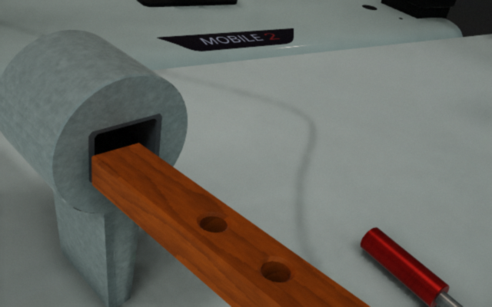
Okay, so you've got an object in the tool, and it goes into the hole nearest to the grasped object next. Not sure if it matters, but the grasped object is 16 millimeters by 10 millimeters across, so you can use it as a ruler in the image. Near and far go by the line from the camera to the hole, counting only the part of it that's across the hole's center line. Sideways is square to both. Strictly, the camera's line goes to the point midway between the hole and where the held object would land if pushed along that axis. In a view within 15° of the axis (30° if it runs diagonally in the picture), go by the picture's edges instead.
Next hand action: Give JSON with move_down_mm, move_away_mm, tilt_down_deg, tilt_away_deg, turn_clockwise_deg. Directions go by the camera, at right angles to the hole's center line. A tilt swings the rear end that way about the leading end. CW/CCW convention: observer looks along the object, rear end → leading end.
{"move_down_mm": -5.4, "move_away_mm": 2.7, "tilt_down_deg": 3, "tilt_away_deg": 2, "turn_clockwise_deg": -2}
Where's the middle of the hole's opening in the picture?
(126, 147)
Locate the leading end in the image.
(115, 163)
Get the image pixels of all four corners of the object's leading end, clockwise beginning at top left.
(90, 155), (139, 141), (138, 170), (90, 185)
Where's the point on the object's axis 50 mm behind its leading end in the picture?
(234, 256)
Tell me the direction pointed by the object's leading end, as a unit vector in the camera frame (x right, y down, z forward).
[-0.70, -0.42, 0.58]
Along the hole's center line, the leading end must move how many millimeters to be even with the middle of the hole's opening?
4 mm
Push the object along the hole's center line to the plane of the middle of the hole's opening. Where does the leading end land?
(108, 157)
